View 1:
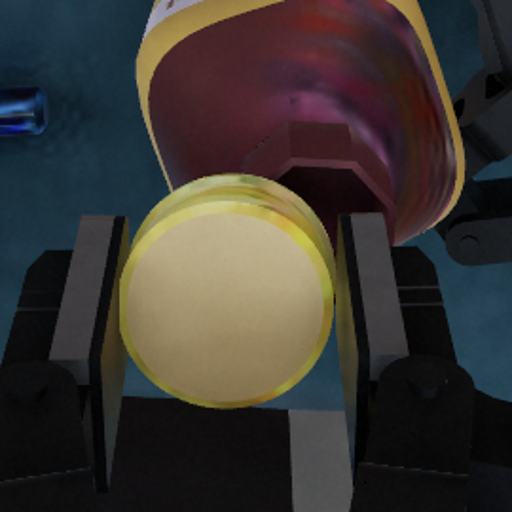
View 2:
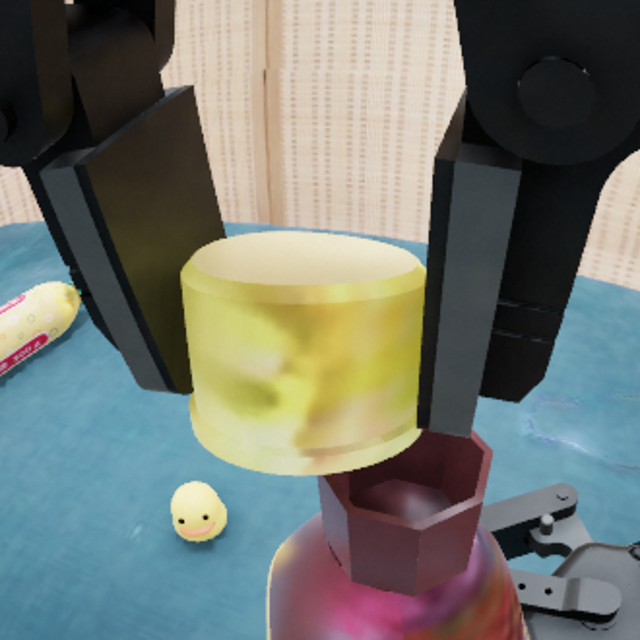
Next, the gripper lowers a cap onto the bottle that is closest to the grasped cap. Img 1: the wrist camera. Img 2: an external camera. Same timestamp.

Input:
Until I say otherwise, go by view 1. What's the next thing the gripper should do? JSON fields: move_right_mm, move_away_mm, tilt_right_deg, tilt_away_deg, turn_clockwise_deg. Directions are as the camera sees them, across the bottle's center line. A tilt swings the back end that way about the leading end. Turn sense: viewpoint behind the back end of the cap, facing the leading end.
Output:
{"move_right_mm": 14.3, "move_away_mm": -2.6, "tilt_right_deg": 0, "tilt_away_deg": 12, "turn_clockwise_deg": 0}
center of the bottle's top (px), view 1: (317, 232)
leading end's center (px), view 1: (231, 274)
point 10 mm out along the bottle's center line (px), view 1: (320, 257)
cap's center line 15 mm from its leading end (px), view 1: (229, 295)
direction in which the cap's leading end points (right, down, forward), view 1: [-0.05, -0.02, 1.00]
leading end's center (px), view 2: (307, 411)
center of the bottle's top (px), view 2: (406, 457)
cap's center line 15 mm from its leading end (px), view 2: (307, 311)
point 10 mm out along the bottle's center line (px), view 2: (409, 408)
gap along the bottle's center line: 9.2 mm
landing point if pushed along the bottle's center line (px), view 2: (312, 456)
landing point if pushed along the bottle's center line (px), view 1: (232, 250)

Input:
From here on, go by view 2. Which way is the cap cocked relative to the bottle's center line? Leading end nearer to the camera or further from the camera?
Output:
nearer

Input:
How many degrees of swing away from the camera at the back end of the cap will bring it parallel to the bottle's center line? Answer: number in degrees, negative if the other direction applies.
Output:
-11.9
